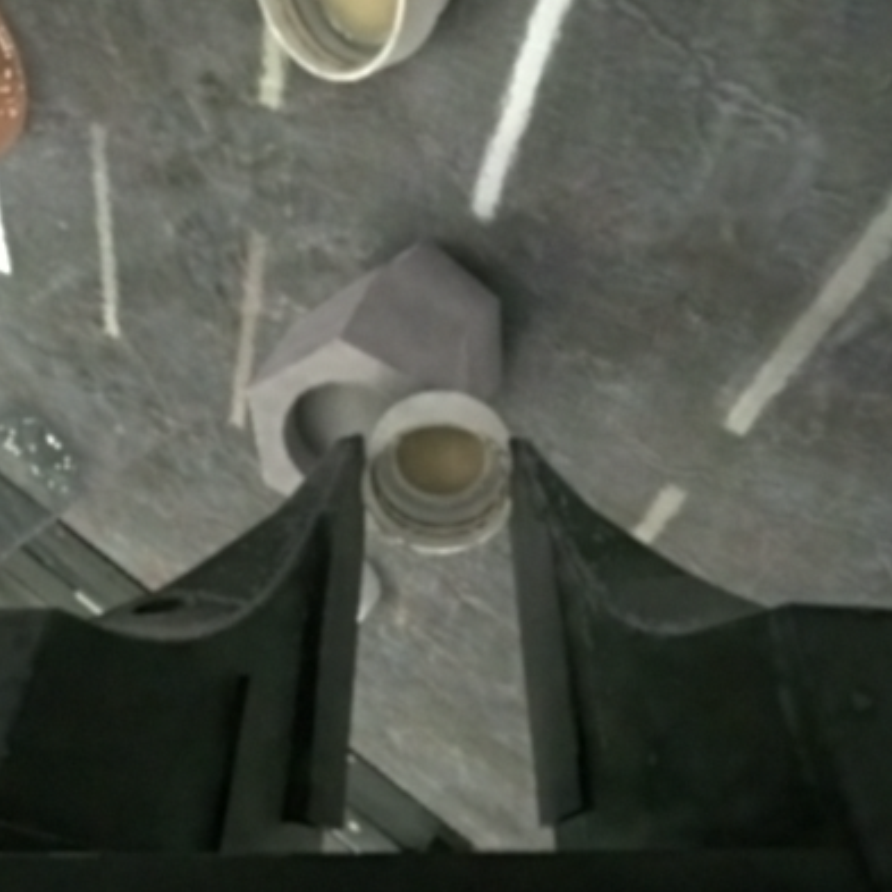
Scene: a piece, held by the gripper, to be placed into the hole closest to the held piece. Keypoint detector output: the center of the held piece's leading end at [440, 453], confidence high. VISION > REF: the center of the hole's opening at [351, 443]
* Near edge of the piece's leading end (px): [462, 391]
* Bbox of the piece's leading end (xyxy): [370, 388, 511, 512]
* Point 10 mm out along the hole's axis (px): [340, 470]
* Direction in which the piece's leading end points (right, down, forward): [0.01, -0.48, 0.88]
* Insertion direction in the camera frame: [0.13, -0.54, 0.83]
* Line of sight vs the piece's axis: 29 degrees
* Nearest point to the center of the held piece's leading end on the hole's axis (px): [348, 452]
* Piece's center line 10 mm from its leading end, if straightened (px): [434, 481]
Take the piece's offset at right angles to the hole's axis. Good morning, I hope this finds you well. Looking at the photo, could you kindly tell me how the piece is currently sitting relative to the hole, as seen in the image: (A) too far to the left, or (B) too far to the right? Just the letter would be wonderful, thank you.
B
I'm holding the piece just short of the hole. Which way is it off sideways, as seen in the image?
Right.
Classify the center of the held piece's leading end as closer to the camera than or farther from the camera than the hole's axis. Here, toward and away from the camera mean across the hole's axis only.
Closer
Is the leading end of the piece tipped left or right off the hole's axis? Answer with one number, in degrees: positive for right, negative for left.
-5
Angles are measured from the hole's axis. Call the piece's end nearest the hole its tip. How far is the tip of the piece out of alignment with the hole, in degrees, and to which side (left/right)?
5 degrees, left
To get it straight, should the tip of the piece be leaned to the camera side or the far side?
Lean it 6° to the camera side.
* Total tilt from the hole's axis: 8 degrees
